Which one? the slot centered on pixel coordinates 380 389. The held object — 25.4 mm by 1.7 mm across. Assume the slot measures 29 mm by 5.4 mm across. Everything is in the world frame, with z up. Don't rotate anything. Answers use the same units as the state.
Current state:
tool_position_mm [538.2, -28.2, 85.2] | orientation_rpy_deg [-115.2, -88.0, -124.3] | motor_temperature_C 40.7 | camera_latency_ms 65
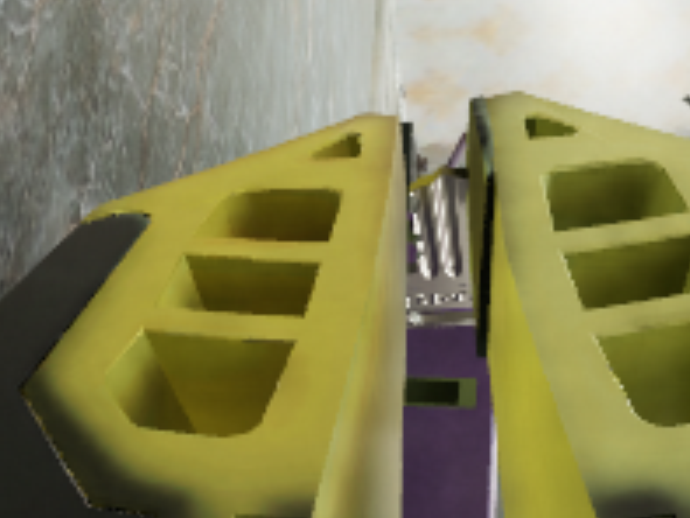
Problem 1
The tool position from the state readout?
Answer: [538.2, -28.2, 85.2]
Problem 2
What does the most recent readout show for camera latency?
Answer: 65 ms
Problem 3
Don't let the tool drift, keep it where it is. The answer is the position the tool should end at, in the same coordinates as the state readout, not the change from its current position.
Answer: [538.2, -28.2, 85.2]
